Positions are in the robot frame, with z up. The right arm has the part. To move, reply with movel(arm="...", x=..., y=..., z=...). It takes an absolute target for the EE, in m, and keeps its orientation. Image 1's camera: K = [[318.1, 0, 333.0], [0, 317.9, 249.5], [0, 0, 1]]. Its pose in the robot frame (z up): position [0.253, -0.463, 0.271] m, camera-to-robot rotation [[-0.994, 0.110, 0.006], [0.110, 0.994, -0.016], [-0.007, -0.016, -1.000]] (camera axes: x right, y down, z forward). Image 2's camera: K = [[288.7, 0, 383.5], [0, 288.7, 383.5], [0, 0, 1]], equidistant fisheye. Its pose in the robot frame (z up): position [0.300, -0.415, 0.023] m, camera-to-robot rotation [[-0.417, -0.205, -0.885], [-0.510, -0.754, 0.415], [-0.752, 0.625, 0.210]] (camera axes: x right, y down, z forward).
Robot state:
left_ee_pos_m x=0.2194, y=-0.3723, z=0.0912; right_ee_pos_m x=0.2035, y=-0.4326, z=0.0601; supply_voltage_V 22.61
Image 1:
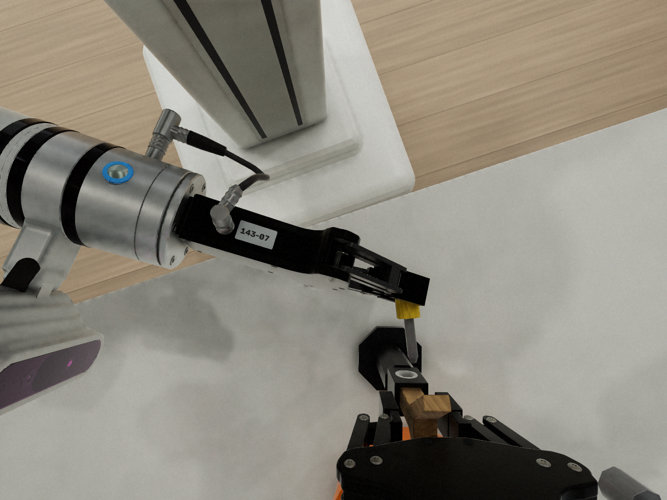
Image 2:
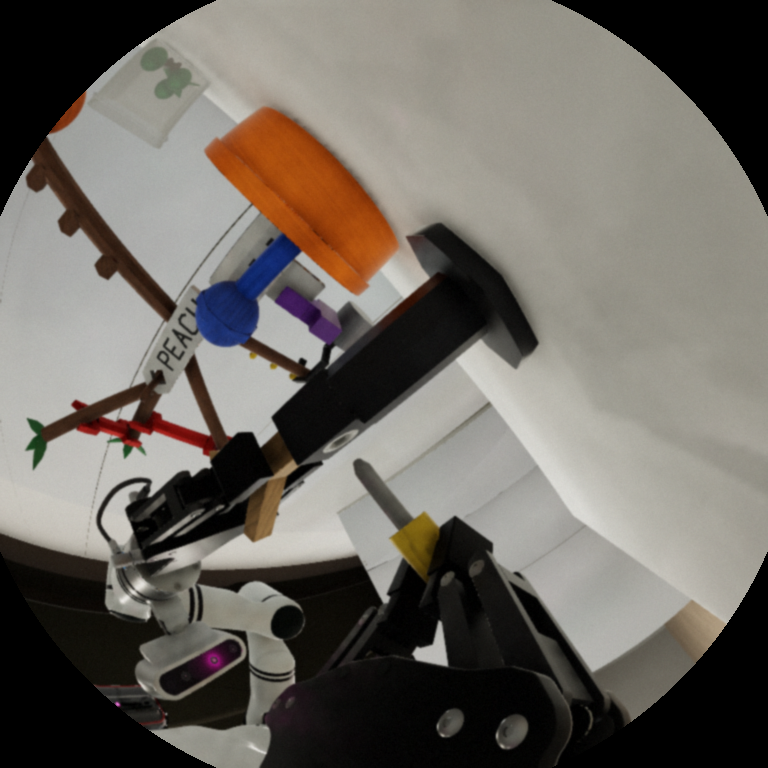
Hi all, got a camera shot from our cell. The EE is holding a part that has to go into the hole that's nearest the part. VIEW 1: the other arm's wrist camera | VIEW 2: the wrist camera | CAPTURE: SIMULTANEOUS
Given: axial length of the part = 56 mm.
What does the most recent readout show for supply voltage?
22.61 V

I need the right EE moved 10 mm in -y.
movel(arm="right", x=0.2035, y=-0.4426, z=0.0601)
